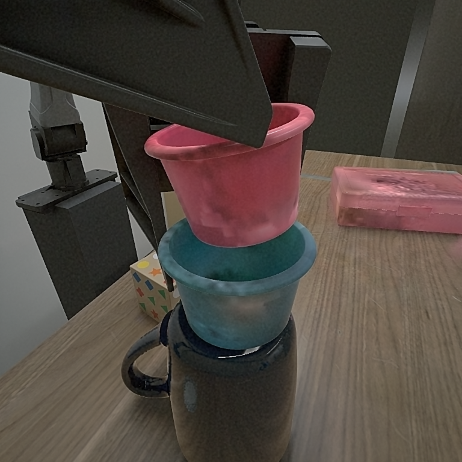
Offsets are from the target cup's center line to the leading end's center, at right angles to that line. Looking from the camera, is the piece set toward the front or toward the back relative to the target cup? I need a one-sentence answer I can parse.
It is set toward the back.

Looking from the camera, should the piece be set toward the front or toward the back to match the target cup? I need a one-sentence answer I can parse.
It should be set toward the front.

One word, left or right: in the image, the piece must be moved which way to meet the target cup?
left

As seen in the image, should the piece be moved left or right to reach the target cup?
Left

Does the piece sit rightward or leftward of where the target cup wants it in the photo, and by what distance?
Rightward, 3.6 mm

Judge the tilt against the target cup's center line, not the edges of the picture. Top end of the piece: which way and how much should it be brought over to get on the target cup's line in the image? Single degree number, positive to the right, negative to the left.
10°

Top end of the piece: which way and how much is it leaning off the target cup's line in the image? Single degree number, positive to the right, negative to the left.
-10°
